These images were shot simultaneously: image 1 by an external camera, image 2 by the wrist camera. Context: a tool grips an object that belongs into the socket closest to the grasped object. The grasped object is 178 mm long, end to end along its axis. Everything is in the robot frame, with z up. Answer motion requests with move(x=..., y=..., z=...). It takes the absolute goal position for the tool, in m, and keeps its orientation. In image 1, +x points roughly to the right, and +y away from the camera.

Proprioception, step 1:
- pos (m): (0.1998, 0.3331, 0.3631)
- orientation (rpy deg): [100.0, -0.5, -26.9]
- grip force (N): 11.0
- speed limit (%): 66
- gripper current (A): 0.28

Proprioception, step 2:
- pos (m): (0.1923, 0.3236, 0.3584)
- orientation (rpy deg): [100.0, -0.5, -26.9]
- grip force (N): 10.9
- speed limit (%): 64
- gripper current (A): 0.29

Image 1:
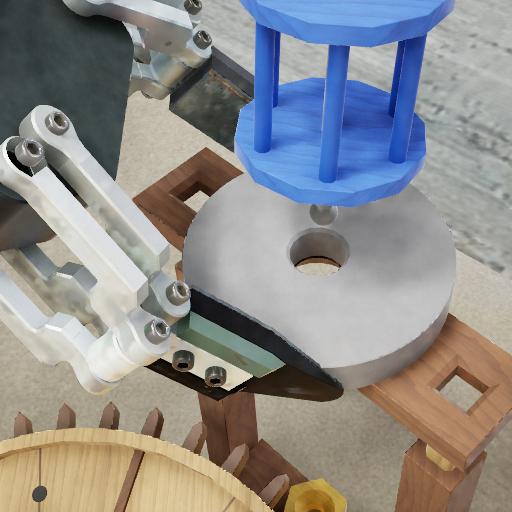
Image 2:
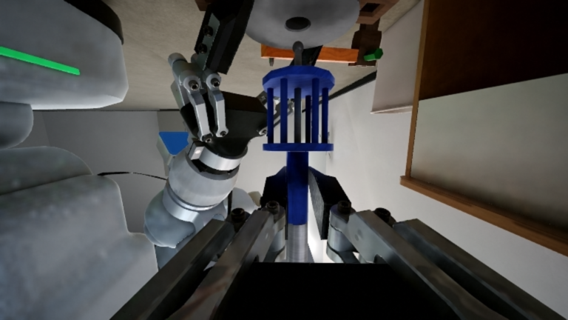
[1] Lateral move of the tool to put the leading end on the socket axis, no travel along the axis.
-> move(x=0.1913, y=0.3223, z=0.3584)
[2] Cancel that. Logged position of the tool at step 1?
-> (0.1998, 0.3331, 0.3631)
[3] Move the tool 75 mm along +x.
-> move(x=0.2673, y=0.3236, z=0.3584)
